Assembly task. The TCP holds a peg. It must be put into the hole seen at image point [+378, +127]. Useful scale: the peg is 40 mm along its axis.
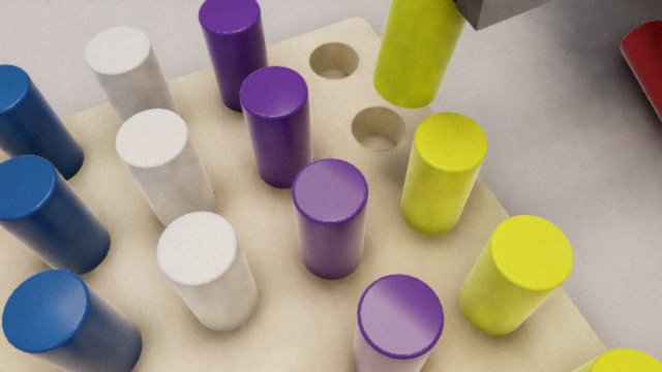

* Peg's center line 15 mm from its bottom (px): (423, 28)
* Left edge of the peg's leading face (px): (372, 77)
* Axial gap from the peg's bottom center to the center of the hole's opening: 27.4 mm
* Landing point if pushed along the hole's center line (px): (394, 155)
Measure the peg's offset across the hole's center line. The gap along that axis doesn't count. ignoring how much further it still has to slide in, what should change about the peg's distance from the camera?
make it farther
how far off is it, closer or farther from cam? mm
closer, 8.0 mm
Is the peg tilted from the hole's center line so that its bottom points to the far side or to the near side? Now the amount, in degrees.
4.6° to the near side
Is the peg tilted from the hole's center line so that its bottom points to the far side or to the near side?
Near side
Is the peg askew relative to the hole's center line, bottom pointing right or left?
Left
